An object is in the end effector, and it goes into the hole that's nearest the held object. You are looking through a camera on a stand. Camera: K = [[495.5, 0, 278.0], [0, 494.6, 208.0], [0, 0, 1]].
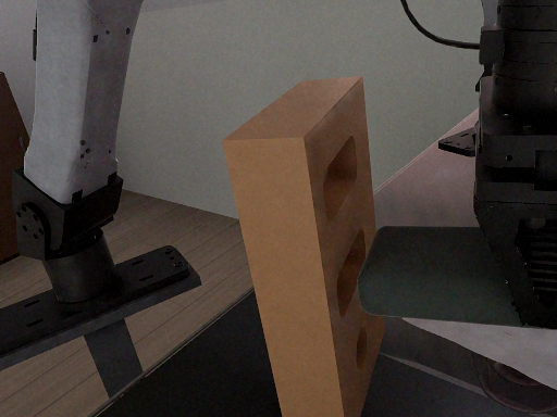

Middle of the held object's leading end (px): (367, 266)
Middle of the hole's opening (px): (352, 269)
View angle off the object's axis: 77°
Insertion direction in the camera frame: [-0.92, -0.02, 0.39]
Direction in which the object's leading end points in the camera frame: [-0.92, 0.00, 0.40]
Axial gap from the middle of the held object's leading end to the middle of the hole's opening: 9.9 mm
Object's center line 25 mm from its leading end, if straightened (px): (409, 269)
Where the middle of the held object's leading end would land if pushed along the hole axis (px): (350, 265)
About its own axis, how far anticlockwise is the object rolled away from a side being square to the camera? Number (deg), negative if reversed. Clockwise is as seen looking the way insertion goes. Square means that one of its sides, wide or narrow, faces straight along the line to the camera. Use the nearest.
+33
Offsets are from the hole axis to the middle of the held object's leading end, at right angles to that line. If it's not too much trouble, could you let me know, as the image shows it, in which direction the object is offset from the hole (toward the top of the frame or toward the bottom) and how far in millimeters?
Toward the top of the frame, 2.3 mm
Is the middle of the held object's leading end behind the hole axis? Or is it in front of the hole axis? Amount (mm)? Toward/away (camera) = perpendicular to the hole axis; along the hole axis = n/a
Hard to tell from this view: somewhere between 10.0 mm in front and 1.0 mm behind. I'd look again from closer, or from another side.
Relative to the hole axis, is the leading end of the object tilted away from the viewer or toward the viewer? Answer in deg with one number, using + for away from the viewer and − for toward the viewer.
0
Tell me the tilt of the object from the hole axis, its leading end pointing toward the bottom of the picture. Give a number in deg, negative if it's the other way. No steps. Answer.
+1
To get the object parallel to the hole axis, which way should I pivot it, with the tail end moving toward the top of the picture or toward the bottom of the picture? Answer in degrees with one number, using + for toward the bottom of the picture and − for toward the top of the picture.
+1
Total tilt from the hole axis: 1°
